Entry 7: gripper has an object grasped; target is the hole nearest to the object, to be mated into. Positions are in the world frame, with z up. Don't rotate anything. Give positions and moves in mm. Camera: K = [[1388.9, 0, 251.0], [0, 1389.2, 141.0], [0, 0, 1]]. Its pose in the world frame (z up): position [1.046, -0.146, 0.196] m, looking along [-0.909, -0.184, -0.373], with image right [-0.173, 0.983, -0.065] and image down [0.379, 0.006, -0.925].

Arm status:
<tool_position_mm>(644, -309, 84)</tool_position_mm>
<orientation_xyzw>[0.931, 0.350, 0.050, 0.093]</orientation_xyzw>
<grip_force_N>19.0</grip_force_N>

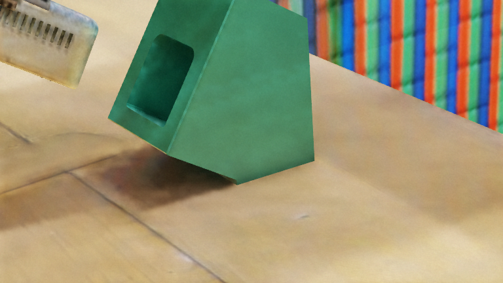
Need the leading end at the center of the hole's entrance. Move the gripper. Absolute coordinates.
(624, -289, 69)
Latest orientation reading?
[0.931, 0.350, 0.050, 0.093]
